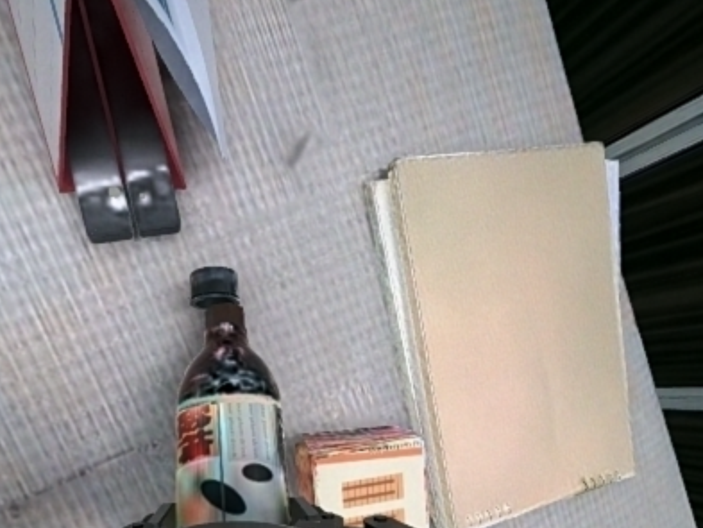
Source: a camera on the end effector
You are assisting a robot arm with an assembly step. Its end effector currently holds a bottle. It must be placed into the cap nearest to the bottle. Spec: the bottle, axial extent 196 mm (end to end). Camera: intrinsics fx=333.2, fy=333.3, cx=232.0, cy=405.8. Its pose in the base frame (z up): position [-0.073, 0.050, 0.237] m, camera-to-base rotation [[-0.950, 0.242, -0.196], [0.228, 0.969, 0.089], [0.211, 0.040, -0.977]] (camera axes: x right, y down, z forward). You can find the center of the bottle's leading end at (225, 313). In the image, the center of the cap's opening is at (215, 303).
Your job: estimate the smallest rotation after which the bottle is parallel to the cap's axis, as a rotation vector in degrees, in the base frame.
[-15, 3, 3]
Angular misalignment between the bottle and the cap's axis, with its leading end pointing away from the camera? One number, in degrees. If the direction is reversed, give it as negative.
15
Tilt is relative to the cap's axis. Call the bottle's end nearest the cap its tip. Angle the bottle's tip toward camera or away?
toward
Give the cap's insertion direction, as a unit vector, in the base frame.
[-0.20, -0.98, -0.01]
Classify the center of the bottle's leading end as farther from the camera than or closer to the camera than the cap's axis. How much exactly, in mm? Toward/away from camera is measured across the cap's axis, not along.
Hard to tell from this view: somewhere between 6 mm closer and 11 mm farther. A closer look or another angle would help.
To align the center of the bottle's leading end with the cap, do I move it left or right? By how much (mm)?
Left, 6 mm
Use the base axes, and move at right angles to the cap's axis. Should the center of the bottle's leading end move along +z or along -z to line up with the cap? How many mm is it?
Can't tell exactly from this view: probably between 3 mm -z and 12 mm +z. I'd look again from closer, or from another side.
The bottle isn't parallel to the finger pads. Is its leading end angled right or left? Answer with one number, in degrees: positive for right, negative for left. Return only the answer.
0
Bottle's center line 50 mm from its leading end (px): (228, 390)
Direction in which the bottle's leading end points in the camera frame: [-0.04, -0.97, 0.22]
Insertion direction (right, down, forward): [-0.04, -1.00, -0.04]
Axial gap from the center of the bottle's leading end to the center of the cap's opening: 6 mm
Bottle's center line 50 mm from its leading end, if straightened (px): (228, 393)
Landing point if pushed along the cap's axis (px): (224, 303)
